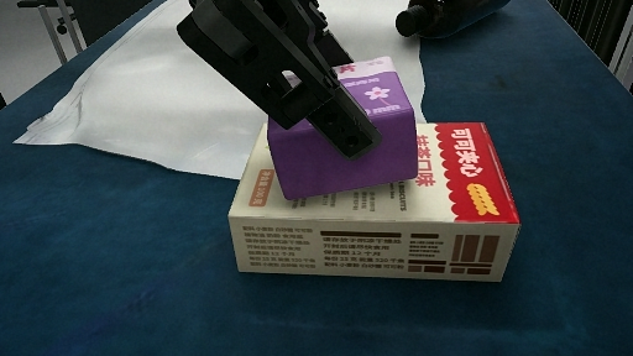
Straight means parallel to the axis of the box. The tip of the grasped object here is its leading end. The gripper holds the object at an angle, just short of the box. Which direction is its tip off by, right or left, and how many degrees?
Right, 7 degrees

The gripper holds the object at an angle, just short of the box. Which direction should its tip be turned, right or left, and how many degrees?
Left, 7 degrees

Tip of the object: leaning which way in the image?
Right

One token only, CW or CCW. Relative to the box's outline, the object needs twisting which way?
CW

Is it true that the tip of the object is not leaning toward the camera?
Yes

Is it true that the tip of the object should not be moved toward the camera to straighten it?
No

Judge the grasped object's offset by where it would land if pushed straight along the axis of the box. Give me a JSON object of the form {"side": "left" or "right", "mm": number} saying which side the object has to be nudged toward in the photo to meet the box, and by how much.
{"side": "right", "mm": 16}

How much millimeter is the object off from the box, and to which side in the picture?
16 mm to the left
